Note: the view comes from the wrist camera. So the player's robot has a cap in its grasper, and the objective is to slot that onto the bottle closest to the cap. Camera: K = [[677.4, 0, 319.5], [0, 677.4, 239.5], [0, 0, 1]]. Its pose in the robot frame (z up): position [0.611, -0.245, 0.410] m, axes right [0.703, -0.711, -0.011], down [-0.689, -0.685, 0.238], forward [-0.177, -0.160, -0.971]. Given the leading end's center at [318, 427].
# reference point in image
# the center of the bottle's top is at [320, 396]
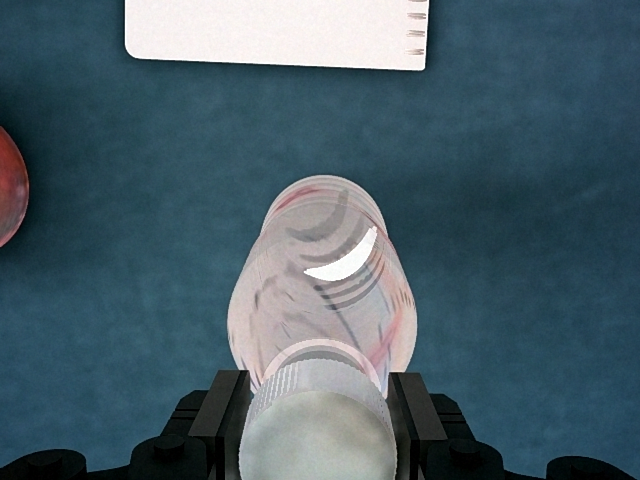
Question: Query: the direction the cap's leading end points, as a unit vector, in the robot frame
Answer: [-0.07, -0.06, -1.00]

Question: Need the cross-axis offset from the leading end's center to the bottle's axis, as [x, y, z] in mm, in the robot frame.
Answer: [-3.1, -3.3, 0.0]

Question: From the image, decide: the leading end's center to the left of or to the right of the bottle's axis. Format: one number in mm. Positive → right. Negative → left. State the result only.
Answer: 0

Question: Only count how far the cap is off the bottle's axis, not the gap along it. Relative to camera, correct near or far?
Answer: Far

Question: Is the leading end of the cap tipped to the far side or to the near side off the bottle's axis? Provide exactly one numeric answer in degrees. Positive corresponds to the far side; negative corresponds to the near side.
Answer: 5

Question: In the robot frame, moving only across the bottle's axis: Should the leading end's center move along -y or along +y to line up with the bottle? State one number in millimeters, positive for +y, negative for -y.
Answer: -3

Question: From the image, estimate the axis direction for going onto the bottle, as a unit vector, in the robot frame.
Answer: [0.00, 0.00, -1.00]

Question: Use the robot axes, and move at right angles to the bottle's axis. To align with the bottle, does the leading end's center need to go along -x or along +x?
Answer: -x
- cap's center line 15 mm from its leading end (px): [318, 458]
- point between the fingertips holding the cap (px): [318, 422]
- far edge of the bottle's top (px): [319, 451]
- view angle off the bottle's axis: 27°
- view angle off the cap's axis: 24°
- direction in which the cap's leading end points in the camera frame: [0.01, -0.15, 0.99]
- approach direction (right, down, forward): [0.01, -0.24, 0.97]
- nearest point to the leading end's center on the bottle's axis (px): [319, 445]
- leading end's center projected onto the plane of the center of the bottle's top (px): [319, 380]
